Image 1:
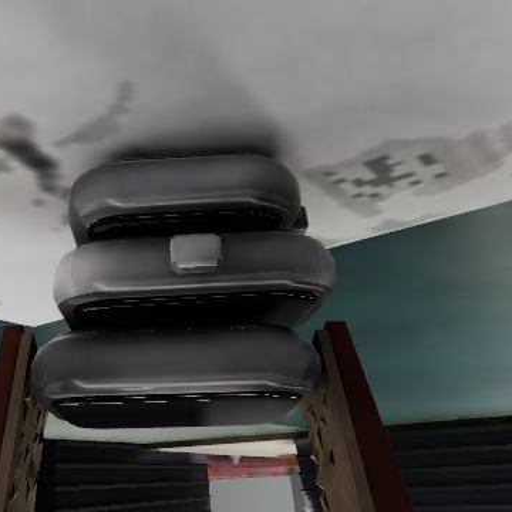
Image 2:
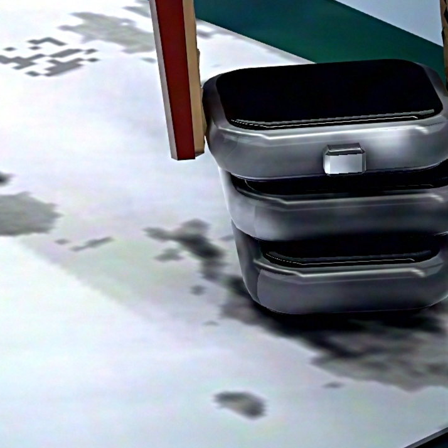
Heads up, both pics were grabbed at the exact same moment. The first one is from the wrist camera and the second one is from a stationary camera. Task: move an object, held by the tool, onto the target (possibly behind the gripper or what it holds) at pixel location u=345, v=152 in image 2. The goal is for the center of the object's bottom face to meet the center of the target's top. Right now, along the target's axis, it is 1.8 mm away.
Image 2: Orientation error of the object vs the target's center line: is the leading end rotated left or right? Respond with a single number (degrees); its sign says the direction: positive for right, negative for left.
1

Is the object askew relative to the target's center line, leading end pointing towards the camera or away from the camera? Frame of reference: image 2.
Towards

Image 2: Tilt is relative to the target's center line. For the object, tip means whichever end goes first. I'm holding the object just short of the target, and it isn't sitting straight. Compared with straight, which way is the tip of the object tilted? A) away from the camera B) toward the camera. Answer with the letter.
B

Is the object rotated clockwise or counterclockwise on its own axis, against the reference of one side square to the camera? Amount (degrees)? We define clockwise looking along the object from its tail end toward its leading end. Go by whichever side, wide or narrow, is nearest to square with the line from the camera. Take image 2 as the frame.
Counterclockwise, 7 deg

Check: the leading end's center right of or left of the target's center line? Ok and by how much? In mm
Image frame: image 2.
Left, 3.3 mm

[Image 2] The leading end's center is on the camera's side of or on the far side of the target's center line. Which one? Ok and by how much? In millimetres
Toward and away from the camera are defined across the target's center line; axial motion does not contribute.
Camera's side, 5.5 mm

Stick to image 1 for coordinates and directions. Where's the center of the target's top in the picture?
(192, 325)

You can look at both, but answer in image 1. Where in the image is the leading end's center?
(171, 340)

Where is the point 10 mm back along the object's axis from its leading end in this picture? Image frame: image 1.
(174, 393)

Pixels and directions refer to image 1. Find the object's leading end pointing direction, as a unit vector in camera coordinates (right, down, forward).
[-0.02, -0.87, 0.49]

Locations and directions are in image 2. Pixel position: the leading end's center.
(328, 154)

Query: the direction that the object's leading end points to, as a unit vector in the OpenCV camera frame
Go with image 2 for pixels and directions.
[0.05, 0.94, 0.33]

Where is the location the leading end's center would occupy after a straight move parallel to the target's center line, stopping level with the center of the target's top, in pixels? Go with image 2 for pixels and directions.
(328, 162)

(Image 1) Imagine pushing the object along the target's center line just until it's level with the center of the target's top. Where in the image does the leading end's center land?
(171, 331)

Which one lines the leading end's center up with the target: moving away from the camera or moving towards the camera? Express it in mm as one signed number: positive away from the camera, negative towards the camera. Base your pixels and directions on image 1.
-4.8

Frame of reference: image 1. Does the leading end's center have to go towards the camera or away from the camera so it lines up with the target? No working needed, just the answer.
Towards

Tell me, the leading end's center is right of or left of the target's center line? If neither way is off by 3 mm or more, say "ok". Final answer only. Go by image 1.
Left

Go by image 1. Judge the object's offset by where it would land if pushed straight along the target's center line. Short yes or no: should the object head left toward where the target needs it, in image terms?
No
